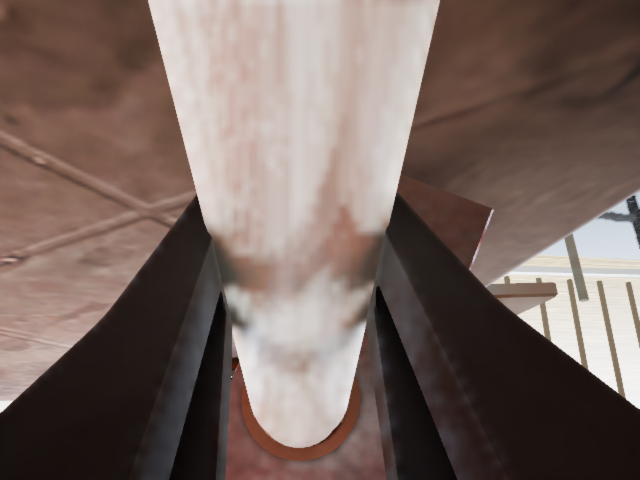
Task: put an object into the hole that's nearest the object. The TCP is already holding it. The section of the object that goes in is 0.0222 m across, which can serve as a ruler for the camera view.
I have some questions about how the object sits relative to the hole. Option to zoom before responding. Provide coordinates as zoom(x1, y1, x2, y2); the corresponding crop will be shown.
zoom(130, 200, 410, 480)
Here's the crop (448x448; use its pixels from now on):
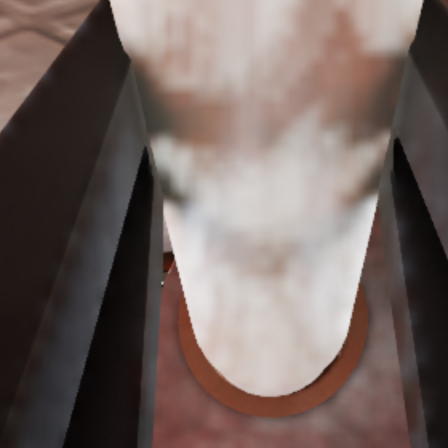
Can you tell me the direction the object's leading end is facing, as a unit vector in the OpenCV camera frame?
[-0.03, 0.55, 0.84]
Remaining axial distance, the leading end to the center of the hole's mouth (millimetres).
Unclear when looking along the axis: about 0 to 14 mm. A side view would settle it.
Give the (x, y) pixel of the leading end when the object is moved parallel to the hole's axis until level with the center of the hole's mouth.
(274, 339)
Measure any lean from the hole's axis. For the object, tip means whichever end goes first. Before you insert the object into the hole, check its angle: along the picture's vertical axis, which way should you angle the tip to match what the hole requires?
Up
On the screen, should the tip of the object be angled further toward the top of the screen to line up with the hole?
Yes
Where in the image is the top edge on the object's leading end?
(272, 271)
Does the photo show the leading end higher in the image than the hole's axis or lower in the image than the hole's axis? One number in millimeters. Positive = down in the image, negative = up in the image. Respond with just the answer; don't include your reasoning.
4
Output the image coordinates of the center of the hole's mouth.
(272, 316)
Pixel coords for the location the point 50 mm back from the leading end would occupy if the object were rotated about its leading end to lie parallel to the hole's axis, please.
(239, 267)
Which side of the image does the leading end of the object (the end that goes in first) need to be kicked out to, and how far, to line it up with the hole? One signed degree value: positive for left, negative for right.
-3°
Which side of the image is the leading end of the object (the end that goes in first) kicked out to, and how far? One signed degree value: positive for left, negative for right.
3°
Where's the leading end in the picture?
(271, 332)
